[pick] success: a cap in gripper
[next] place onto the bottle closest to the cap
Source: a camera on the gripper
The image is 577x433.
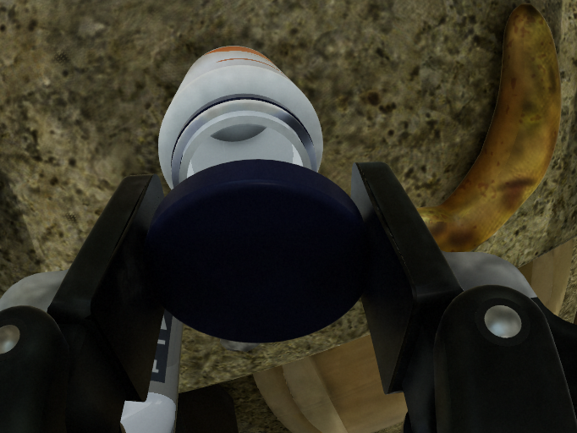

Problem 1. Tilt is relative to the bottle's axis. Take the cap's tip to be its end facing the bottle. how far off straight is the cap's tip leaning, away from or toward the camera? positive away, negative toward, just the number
-8.2°
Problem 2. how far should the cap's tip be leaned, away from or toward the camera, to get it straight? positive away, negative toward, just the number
+8.2°
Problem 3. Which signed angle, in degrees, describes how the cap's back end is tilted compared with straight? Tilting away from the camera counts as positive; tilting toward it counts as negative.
+8.2°
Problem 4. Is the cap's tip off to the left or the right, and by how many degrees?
The right, 6.5°
